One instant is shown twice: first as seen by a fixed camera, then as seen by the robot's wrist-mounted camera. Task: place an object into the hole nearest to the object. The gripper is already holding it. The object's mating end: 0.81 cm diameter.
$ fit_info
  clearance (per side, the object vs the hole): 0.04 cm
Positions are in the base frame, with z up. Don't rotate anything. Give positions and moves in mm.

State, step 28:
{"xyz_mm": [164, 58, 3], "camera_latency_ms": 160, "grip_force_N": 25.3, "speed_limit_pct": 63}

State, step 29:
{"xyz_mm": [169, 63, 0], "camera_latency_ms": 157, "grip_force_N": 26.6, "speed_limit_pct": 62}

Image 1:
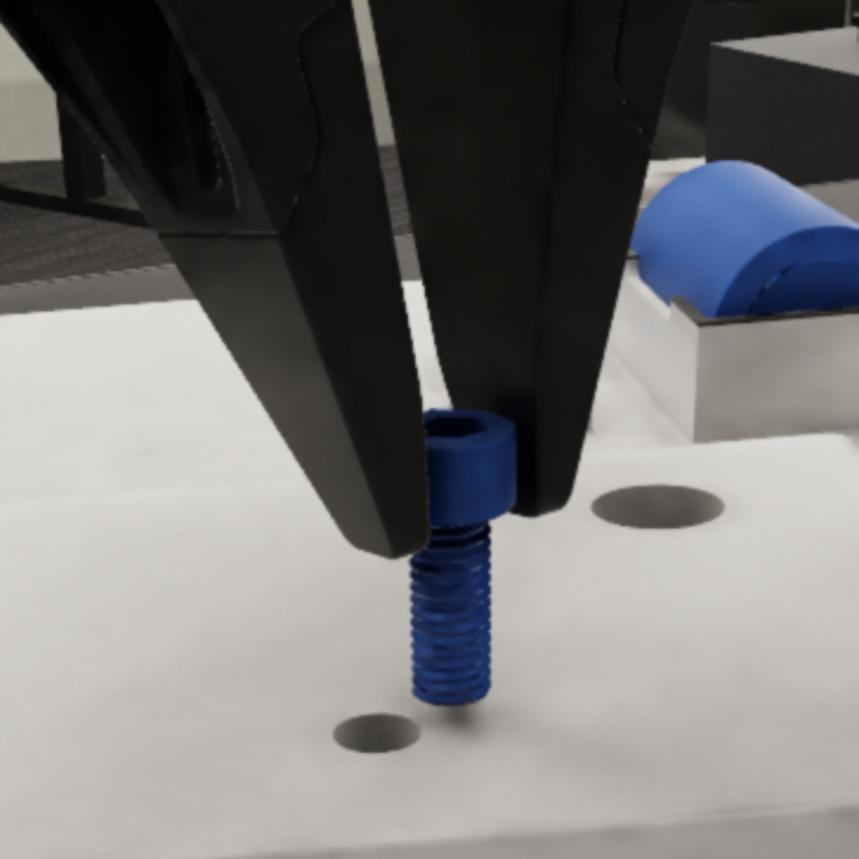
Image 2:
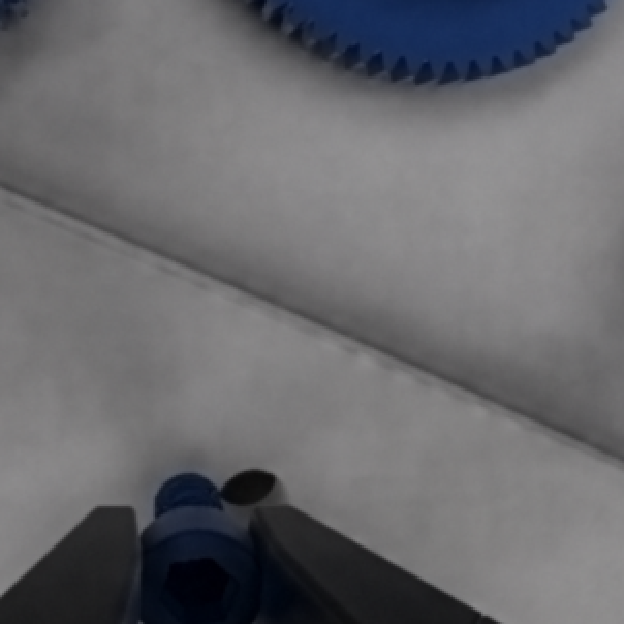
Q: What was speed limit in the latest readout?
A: 62%

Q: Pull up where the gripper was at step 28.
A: [164, 58, 3]

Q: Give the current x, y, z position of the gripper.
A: [169, 63, 0]
